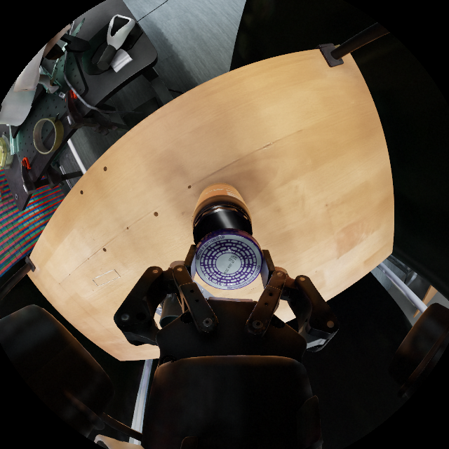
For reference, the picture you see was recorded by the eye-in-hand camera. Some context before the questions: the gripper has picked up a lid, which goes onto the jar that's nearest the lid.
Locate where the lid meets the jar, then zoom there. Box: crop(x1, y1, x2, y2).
crop(160, 200, 290, 330)
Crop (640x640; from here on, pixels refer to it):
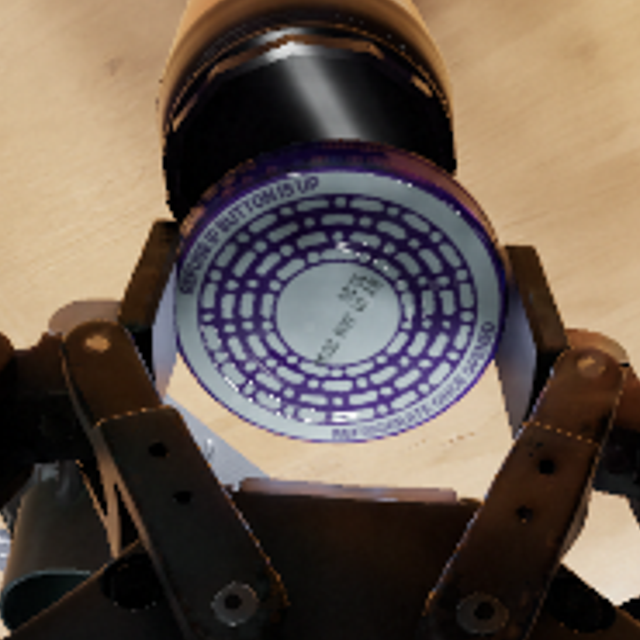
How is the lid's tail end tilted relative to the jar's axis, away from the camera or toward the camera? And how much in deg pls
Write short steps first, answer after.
If it were straight, the lid would be seen about 34° from end-on
It's seen about 32° from end-on
Its tail end leans 34 - 32 = 2° toward the camera, so its leading end points away from the camera
Answer: 2 degrees toward
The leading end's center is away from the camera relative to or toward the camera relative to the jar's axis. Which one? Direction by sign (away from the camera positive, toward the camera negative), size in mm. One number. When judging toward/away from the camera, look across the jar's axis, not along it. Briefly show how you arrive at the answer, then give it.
Leading end at (337, 293), jar at (311, 184)
Gap along the axis ≈ 12.3 mm
Pushed straight on, it lands at (333, 261)
Its miss has a component of 78.7 px away from the camera
Scale that way ≈ 4.21 px/mm
Offset = 78.7 / 4.21 = 18.7 mm
Answer: 18.7
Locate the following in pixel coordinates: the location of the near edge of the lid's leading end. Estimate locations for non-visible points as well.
(320, 138)
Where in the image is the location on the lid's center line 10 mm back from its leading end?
(338, 321)
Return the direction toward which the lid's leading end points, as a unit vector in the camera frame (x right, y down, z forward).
[0.01, -0.36, 0.93]
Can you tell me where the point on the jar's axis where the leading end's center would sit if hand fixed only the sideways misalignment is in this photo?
(314, 213)
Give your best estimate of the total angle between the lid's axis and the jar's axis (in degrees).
4
